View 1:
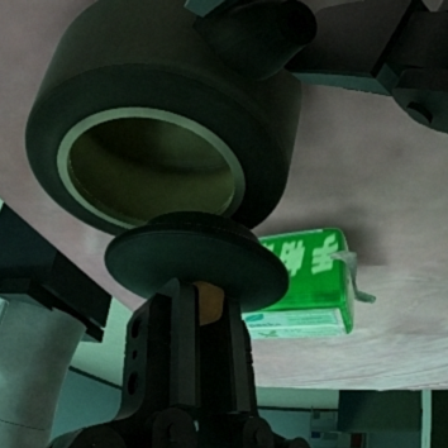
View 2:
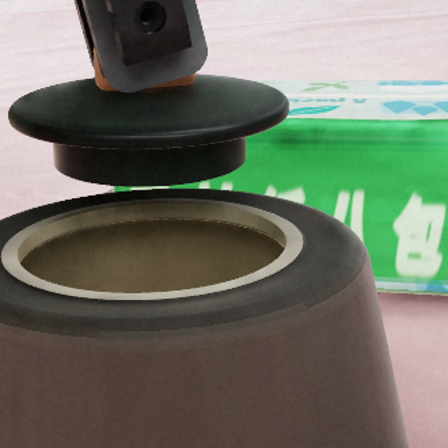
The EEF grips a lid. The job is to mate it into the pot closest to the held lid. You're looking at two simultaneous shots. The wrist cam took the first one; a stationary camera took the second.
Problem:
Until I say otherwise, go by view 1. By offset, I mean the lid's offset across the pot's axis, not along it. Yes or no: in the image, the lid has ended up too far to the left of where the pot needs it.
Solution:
No
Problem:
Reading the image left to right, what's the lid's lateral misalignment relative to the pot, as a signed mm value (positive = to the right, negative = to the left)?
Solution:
+20.7 mm
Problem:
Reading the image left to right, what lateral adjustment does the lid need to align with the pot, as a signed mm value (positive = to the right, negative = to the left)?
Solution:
-20.7 mm
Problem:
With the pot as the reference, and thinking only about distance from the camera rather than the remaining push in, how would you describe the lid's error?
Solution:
Further from the camera than the target
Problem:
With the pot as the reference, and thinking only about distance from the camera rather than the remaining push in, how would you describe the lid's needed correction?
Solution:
Closer to the camera
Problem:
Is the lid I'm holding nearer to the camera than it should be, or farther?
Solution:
It's farther than it should be.
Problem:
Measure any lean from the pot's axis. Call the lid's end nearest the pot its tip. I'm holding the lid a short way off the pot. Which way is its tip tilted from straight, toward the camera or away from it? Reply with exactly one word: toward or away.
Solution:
toward
